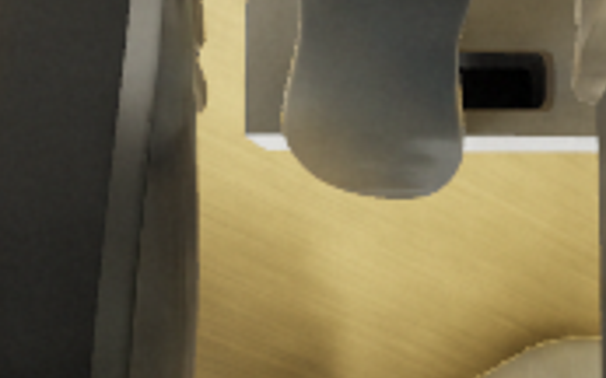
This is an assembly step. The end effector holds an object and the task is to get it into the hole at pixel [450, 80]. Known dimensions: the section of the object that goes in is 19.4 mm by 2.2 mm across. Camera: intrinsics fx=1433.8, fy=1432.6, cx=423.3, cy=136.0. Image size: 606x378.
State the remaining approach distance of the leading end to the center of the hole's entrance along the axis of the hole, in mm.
Can't tell exactly from nearly end-on: probably 0 to 11 mm. A side view would settle it.

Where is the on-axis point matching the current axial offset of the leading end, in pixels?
(451, 79)

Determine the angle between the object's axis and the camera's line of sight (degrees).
12

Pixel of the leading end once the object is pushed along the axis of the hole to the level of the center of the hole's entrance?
(372, 189)

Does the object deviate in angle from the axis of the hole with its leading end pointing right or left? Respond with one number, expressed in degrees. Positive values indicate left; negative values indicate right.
1

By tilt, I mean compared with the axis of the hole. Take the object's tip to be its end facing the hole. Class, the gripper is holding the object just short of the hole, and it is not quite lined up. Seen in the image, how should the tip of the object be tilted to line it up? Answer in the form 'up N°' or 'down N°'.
up 11°

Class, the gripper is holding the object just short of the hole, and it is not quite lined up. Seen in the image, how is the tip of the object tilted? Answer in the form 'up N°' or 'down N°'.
down 11°

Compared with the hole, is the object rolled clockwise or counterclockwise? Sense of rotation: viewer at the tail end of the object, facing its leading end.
Clockwise

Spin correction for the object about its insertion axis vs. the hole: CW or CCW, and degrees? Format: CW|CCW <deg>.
CCW 9

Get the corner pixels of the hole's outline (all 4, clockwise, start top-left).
(355, 51), (545, 53), (545, 108), (355, 107)

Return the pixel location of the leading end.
(372, 189)

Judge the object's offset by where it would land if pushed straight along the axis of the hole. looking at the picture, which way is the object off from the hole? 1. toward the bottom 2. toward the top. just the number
1

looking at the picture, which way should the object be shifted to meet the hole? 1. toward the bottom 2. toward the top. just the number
2
